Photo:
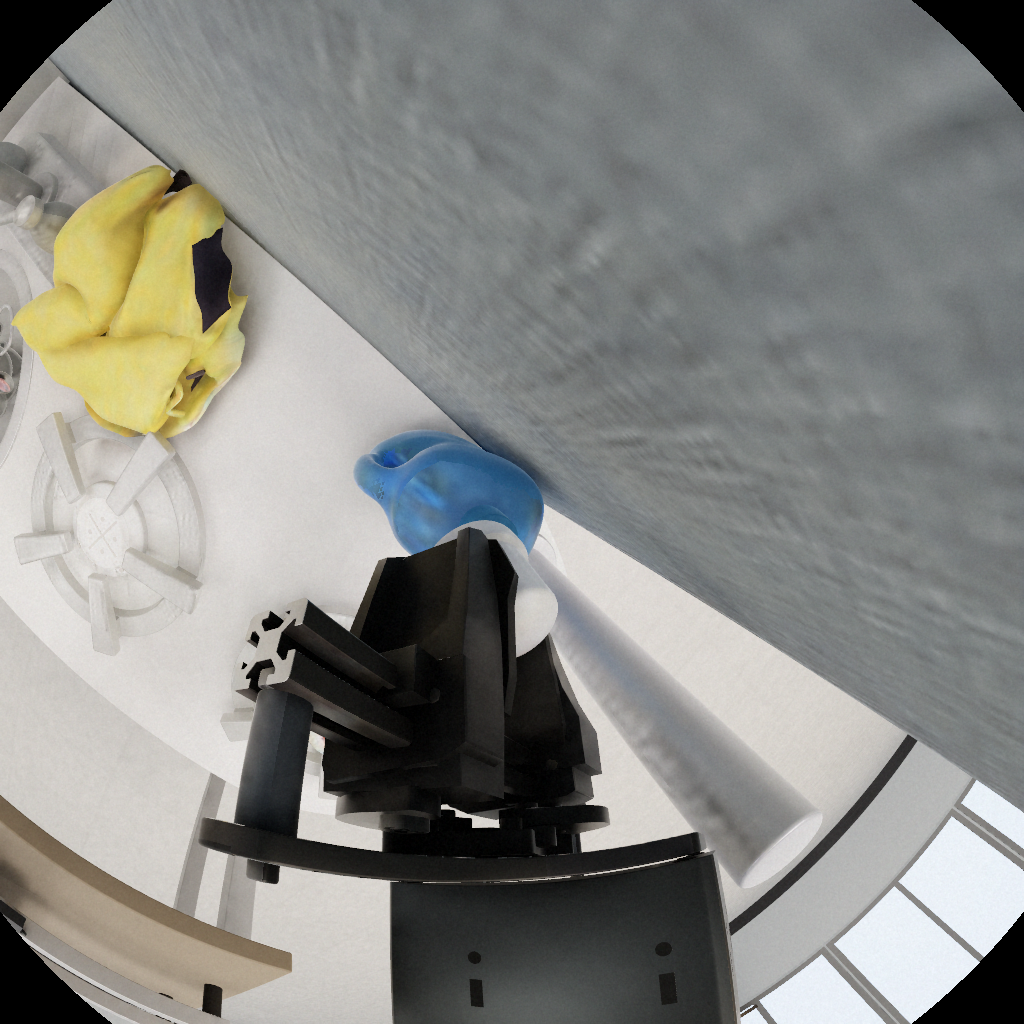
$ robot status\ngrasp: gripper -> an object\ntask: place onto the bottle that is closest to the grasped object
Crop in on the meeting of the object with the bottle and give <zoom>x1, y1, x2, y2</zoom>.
<zoom>370, 490, 560, 680</zoom>
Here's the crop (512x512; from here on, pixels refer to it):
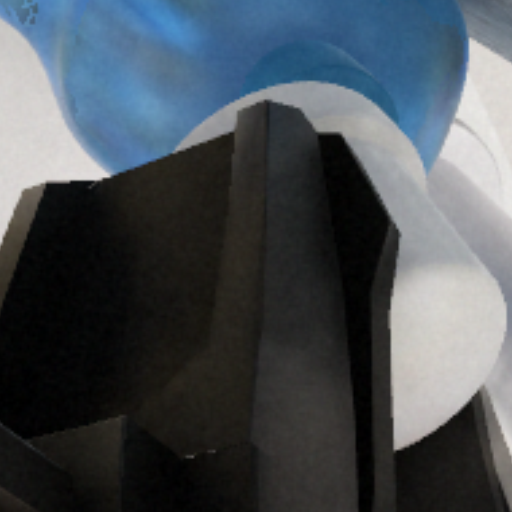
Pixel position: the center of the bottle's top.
(330, 137)
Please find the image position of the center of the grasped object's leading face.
(274, 203)
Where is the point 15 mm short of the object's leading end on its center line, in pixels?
(350, 305)
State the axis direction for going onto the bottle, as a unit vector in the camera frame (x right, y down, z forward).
[-0.28, -0.23, 0.93]
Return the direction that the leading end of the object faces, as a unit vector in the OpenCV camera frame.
[-0.48, -0.46, 0.75]
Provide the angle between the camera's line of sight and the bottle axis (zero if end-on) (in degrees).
22
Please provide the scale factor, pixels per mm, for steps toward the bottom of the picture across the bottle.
9.1
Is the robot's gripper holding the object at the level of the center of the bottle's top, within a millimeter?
no
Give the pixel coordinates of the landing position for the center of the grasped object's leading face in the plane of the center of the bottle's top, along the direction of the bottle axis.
(241, 146)
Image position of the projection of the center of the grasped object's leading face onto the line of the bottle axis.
(375, 191)
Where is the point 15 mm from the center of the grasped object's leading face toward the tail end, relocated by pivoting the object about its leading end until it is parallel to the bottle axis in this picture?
(312, 268)
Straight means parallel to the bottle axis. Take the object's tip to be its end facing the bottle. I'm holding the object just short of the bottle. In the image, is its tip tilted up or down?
Up
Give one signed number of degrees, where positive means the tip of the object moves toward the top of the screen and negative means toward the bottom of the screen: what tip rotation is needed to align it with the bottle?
-16
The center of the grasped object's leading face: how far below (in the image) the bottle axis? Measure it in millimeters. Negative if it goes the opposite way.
0
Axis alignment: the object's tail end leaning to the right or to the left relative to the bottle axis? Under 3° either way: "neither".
right
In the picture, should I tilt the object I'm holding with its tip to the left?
No
